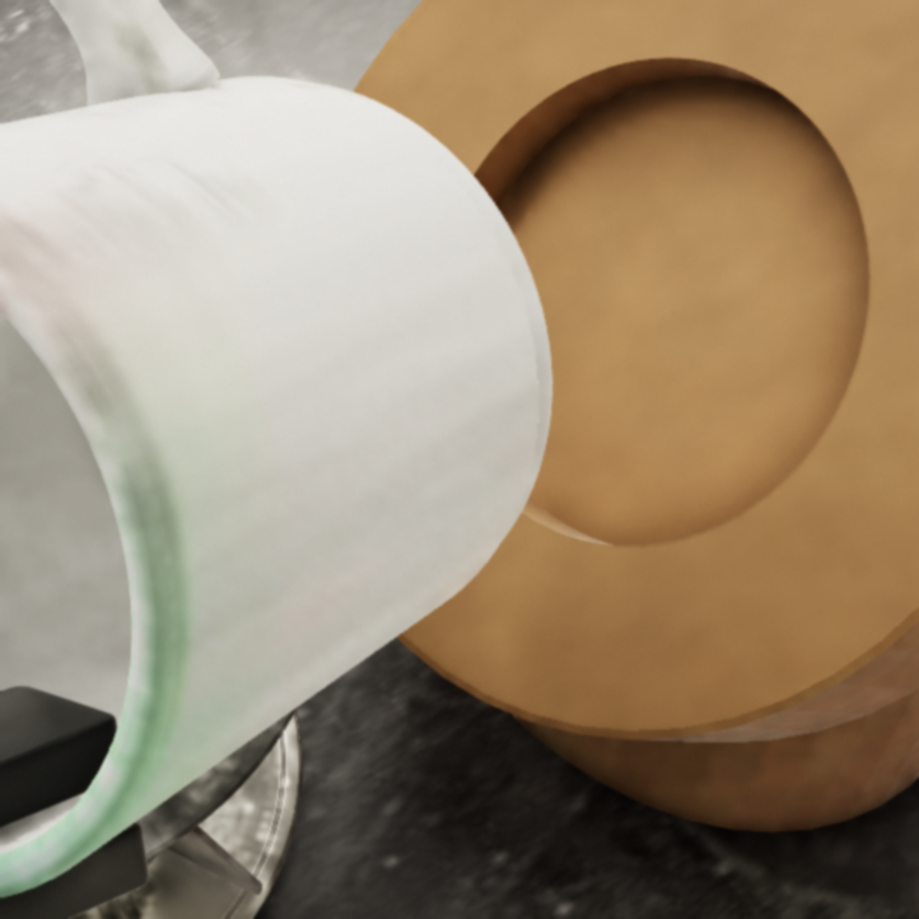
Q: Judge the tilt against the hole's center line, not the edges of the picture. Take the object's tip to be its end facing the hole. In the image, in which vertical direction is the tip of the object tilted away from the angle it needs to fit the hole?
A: Up
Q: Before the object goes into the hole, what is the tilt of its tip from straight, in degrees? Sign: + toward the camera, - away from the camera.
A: -7°
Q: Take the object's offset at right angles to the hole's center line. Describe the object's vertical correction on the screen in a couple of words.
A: Move it up
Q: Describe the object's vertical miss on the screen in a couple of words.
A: Too far down
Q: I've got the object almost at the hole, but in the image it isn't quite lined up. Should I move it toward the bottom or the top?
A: top
